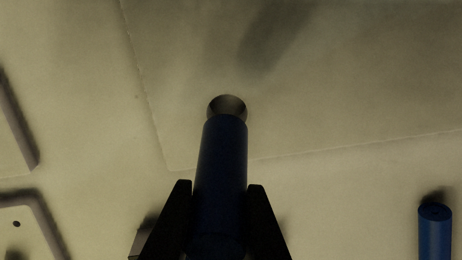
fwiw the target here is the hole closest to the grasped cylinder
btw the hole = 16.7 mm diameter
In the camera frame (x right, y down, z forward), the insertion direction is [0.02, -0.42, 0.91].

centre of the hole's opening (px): (227, 113)
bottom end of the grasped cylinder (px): (225, 131)
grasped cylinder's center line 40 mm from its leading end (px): (217, 223)
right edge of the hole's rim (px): (247, 115)
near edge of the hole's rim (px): (228, 94)
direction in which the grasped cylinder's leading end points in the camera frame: [0.04, -0.63, 0.77]
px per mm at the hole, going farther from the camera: 2.2
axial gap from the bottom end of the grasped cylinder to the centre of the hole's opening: 23.1 mm
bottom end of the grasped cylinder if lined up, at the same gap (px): (225, 138)
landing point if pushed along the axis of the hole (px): (227, 106)
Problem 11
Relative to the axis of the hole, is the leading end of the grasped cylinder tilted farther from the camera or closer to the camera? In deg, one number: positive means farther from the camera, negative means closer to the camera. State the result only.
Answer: -14
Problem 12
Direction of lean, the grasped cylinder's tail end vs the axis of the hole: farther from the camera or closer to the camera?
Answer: farther
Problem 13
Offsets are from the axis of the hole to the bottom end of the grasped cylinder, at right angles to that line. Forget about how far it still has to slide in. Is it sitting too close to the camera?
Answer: Yes
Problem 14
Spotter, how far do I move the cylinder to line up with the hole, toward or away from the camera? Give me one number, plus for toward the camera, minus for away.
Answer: -3.0 mm
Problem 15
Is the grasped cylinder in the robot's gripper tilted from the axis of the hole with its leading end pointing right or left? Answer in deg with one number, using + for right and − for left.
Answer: 0
